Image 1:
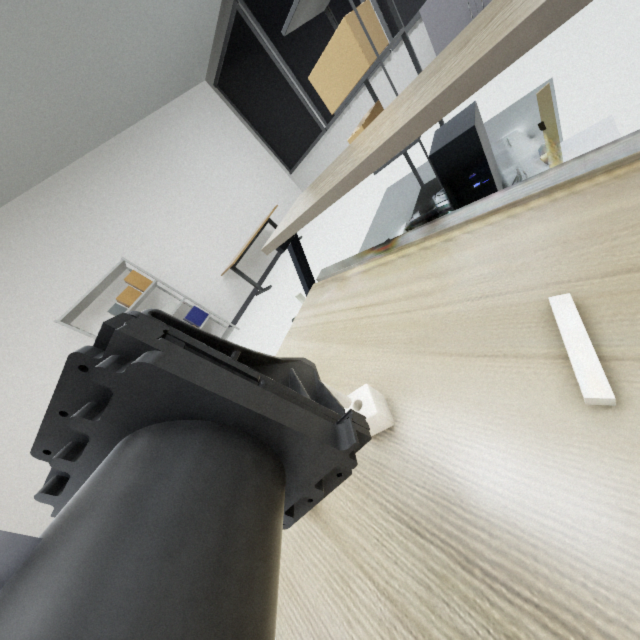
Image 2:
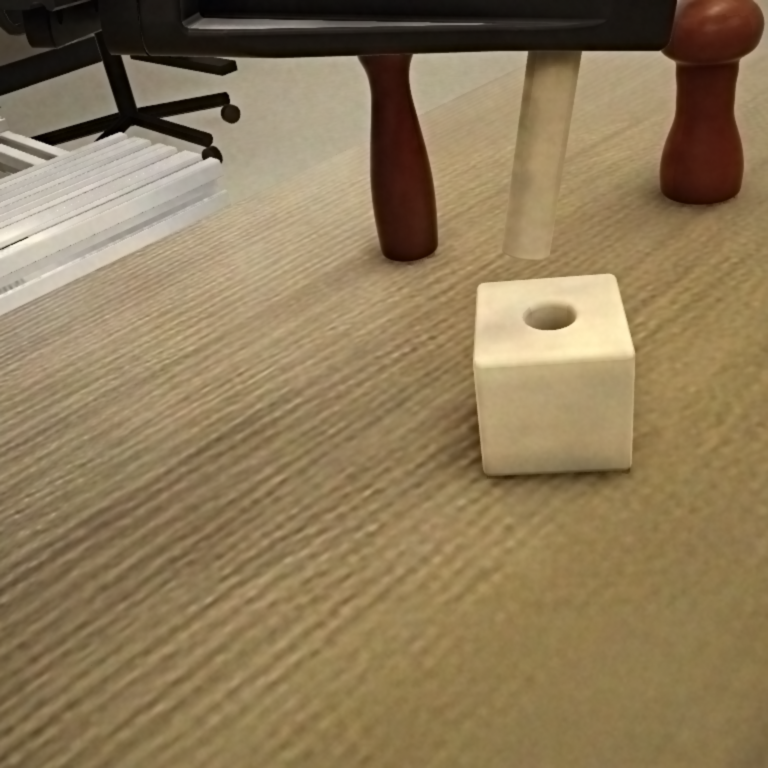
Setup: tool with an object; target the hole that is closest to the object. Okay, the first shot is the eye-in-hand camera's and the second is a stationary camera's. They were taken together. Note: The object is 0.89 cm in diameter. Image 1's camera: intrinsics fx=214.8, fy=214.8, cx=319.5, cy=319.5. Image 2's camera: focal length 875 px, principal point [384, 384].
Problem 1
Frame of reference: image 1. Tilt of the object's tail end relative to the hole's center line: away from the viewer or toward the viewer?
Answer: Away
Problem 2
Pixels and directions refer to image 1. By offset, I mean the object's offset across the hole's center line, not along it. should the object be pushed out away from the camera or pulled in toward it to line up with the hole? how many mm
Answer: pushed out away from the camera, 3 mm
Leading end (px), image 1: [348, 403]
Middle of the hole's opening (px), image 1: [357, 404]
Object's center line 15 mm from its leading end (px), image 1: [333, 395]
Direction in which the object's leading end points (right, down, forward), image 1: [0.80, 0.54, 0.26]
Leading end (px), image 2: [525, 253]
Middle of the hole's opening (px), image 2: [549, 313]
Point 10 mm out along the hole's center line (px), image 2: [548, 268]
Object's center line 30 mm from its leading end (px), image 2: [549, 85]
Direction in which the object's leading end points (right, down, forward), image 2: [-0.07, 0.89, 0.46]
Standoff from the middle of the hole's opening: 13 mm
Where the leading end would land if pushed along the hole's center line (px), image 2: [528, 315]
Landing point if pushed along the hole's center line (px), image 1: [358, 409]
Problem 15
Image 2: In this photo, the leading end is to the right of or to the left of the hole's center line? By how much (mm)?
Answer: Left, 4 mm
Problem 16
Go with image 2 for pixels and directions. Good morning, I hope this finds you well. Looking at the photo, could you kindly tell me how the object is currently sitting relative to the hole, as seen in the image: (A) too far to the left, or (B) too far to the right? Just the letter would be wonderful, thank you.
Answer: A
